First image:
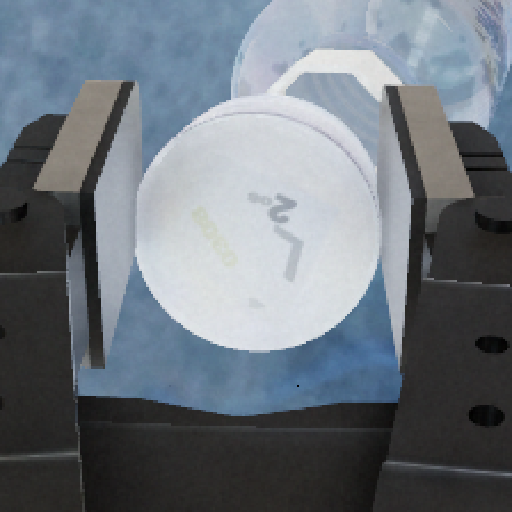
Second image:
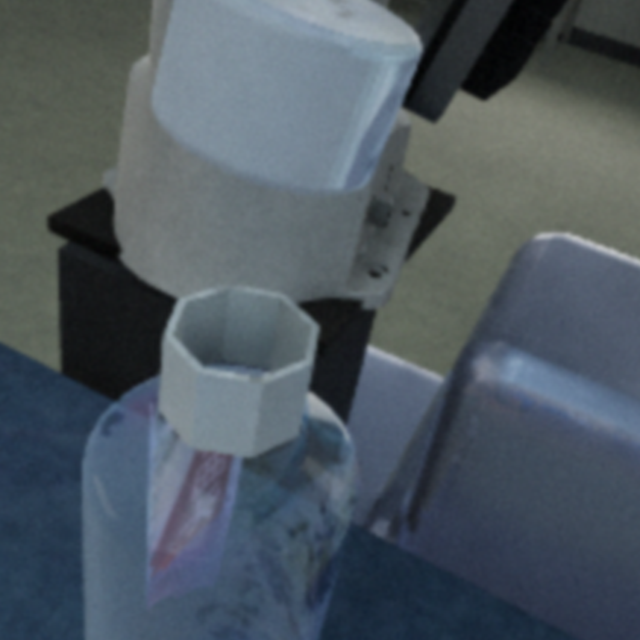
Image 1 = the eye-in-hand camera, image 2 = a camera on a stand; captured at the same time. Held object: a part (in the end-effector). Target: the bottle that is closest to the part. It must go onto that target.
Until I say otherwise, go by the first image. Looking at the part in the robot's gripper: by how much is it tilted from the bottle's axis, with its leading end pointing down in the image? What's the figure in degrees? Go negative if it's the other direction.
+3.8
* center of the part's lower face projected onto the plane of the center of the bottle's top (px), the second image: (236, 338)
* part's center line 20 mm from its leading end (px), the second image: (307, 5)
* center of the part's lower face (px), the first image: (269, 203)
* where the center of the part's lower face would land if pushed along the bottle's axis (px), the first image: (319, 150)
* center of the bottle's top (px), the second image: (243, 329)
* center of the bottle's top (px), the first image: (323, 135)
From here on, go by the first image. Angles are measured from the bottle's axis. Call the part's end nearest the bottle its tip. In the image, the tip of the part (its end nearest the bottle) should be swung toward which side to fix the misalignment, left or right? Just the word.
right
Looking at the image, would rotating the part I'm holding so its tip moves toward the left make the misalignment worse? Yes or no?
Yes
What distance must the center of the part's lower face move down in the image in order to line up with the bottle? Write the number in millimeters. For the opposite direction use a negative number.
-2.7
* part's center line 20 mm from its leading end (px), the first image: (255, 232)
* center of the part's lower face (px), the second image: (263, 140)
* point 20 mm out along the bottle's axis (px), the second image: (257, 231)
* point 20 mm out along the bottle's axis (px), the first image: (298, 160)
